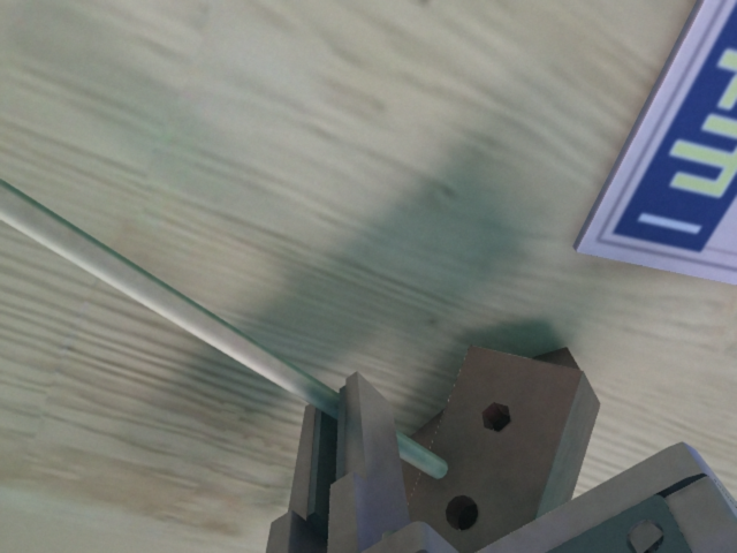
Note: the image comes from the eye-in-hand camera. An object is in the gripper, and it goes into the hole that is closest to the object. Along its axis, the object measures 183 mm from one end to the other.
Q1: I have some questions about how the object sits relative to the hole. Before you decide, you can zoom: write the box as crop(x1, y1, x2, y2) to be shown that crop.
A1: crop(320, 360, 510, 550)
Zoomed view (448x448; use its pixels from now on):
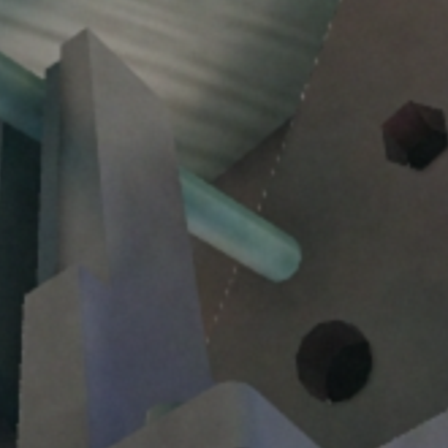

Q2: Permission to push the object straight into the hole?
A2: Not yet. Swing the object's back end 11° to the right and 4° toward the bottom of the picture, pivoting on its leading end. Move the object 2 mm to the right and 11 mm toward the bottom of the picture. Then guide it straight in.

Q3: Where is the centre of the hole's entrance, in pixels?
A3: [333, 361]

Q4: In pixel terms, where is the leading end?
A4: [283, 260]

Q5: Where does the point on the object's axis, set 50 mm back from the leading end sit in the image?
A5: [54, 118]

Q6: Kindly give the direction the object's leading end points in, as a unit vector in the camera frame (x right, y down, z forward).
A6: [0.60, 0.50, 0.62]

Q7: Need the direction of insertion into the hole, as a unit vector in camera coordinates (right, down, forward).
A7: [0.44, 0.50, 0.75]

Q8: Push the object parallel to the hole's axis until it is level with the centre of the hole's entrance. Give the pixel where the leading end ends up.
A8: [314, 284]
